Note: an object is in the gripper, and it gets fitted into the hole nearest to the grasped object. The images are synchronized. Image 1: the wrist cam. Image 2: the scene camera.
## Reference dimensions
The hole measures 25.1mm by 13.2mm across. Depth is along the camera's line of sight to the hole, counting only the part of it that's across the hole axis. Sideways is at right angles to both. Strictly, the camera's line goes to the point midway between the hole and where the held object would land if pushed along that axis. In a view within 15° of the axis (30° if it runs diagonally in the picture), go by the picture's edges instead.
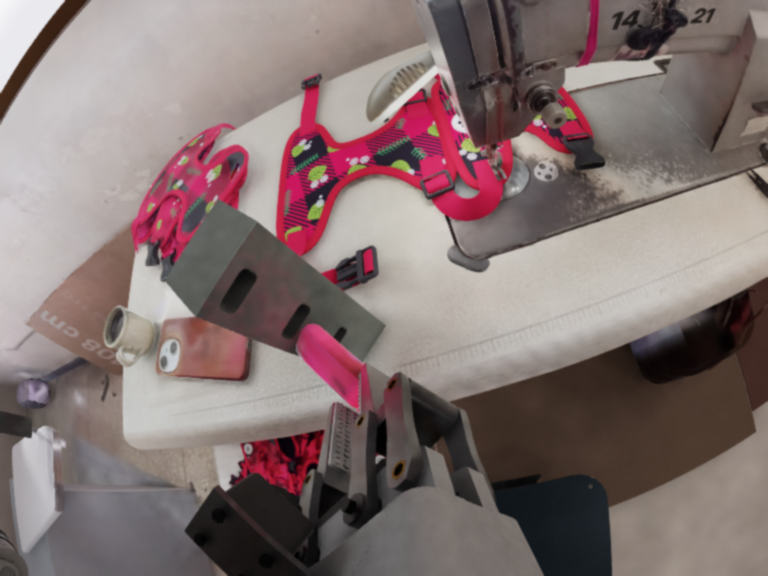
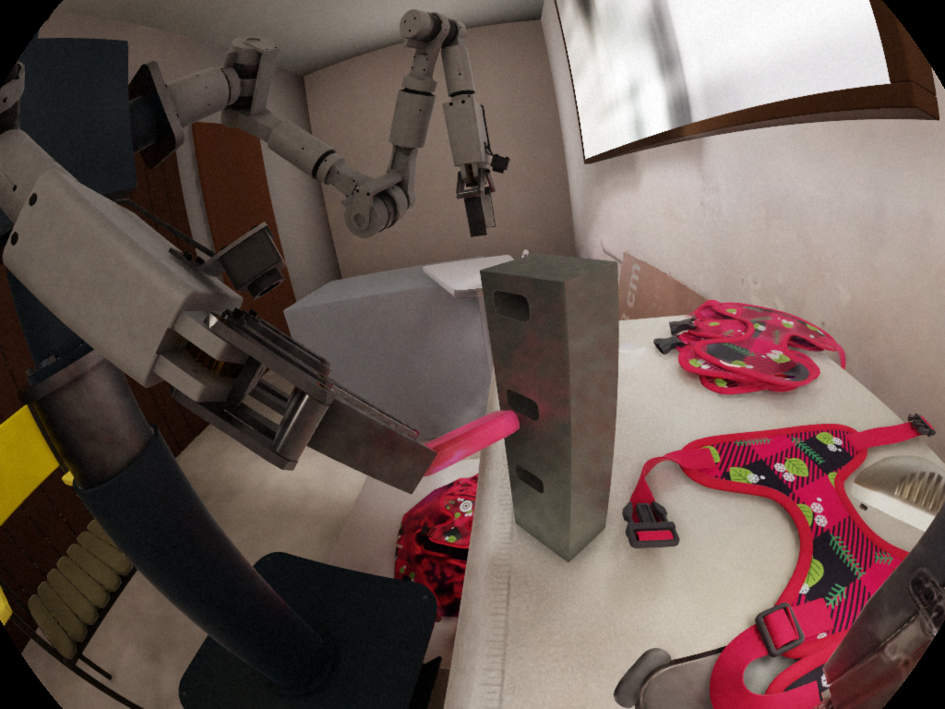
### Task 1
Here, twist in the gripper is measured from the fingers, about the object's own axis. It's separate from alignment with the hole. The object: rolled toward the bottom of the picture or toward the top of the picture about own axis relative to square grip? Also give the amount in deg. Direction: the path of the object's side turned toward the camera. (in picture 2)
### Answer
12 degrees up

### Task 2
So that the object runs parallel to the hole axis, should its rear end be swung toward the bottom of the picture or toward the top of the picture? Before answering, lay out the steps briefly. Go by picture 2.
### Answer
Leading end at [510, 417]
30 mm back along its center line: [465, 440]
If it were straight, that would be at [468, 443]
The difference has a component of 3.6 px toward the top of the picture
At about 1.89 px/mm, that's 3.6 / 1.89 = 1.9 mm
Its rear end leans asin(1.9 / 30) = 4° that way, so its leading end points toward the bottom of the picture
Answer: down

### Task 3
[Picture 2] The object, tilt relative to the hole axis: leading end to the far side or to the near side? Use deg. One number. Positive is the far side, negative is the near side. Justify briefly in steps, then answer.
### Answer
Leading end at [510, 417]
30 mm back along its center line: [465, 440]
If it were straight, that would be at [468, 443]
The difference has a component of 1.3 px to the far side
At about 0.74 px/mm, that's 1.3 / 0.74 = 1.8 mm
Its rear end leans asin(1.8 / 30) = 3° that way, so its leading end points to the near side
Answer: -3

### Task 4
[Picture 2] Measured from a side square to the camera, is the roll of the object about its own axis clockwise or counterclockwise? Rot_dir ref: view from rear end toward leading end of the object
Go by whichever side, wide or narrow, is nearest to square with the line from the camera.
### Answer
clockwise

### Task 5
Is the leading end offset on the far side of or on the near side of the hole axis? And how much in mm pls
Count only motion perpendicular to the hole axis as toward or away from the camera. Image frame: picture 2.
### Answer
9.5 mm to the far side

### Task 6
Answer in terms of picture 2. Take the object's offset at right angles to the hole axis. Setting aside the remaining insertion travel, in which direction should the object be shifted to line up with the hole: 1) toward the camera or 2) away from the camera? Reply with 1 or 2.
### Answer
1

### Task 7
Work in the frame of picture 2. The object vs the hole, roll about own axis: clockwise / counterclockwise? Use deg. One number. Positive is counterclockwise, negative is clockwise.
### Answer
25

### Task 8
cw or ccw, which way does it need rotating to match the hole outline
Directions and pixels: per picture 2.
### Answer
cw

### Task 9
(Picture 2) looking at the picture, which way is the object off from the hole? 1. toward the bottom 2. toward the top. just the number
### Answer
1
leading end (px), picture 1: [303, 335]
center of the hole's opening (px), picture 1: [296, 321]
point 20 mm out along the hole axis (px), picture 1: [317, 337]
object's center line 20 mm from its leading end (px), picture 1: [323, 353]
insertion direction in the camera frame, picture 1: [-0.77, -0.43, 0.46]
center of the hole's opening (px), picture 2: [522, 404]
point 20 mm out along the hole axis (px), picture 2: [494, 421]
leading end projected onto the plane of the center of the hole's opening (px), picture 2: [517, 414]
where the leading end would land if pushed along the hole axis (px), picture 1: [298, 331]

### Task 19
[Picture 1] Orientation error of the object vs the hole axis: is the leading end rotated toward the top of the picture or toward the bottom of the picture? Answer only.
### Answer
up

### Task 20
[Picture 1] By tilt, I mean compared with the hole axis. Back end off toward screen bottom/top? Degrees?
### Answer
Toward screen bottom, 5°
